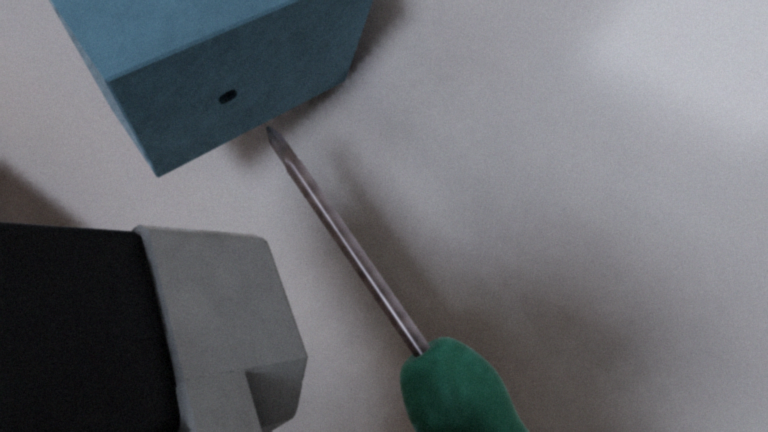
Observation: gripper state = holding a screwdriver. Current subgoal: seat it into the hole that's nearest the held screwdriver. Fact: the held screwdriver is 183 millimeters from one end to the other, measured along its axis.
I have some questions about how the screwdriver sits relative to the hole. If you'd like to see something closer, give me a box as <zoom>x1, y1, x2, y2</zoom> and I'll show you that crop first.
<zoom>180, 60, 340, 220</zoom>
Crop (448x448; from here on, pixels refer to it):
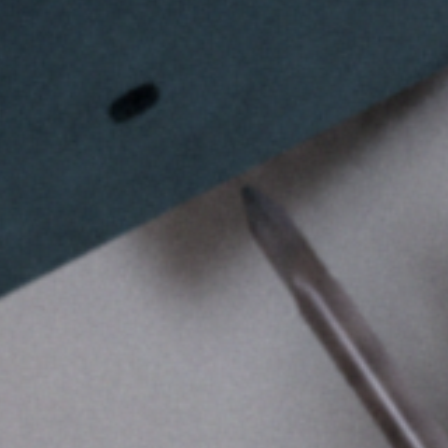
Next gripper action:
Shift the screwdriver 4.2 mm left and 2.6 mm to the near side. Then guide it straight in.
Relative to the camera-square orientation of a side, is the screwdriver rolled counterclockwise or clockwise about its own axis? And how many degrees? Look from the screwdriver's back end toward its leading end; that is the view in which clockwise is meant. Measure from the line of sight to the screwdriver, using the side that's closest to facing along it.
Hard to tell from this view: probably between 26 degrees clockwise and 3 degrees counterclockwise. A closer look or another angle would help.
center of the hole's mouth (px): x=134, y=103
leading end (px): x=244, y=188
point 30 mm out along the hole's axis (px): x=304, y=349
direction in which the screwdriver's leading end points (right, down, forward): [-0.58, -0.81, 0.10]
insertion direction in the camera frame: [-0.57, -0.82, 0.07]
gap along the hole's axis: 12.3 mm
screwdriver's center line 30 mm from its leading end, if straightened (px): x=413, y=431
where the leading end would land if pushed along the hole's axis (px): x=176, y=90
